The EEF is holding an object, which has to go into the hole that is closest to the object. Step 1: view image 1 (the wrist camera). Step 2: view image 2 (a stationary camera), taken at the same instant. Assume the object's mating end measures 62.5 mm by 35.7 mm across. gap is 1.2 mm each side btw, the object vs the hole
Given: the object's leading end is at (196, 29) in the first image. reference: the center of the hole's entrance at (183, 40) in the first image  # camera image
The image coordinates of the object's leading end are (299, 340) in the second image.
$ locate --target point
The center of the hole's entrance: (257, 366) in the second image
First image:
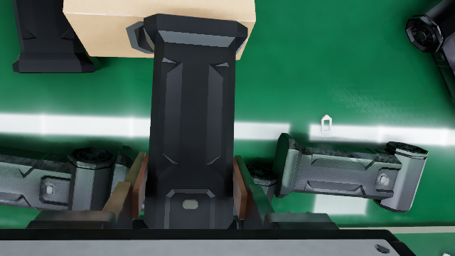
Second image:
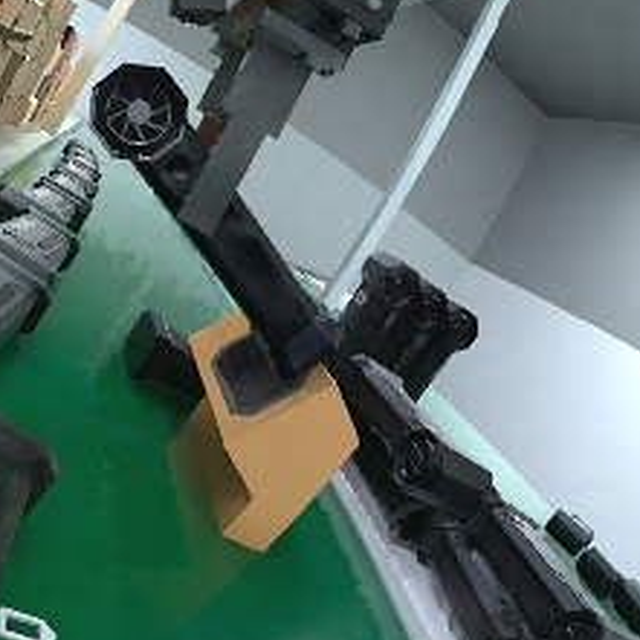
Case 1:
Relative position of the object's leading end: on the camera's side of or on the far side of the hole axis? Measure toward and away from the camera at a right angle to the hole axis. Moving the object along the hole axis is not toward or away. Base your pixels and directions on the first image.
Camera's side
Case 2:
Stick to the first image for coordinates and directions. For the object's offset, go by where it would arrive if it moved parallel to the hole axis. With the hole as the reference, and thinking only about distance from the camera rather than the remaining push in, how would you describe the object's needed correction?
Further from the camera
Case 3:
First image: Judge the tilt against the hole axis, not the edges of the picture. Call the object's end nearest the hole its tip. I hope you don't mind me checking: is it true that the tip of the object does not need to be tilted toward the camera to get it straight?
Yes
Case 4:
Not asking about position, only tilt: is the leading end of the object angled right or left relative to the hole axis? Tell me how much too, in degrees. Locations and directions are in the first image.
Right, 3°
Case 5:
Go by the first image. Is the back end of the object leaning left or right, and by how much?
Left, 3°
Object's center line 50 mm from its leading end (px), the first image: (193, 107)
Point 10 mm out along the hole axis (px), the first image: (183, 53)
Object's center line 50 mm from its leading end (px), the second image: (245, 261)
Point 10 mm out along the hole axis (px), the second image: (249, 350)
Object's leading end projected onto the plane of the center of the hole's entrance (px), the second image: (303, 349)
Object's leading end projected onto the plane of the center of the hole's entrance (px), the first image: (196, 21)
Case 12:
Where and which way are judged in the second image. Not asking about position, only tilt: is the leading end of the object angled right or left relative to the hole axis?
Right
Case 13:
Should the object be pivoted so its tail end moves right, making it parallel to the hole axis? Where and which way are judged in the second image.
Yes
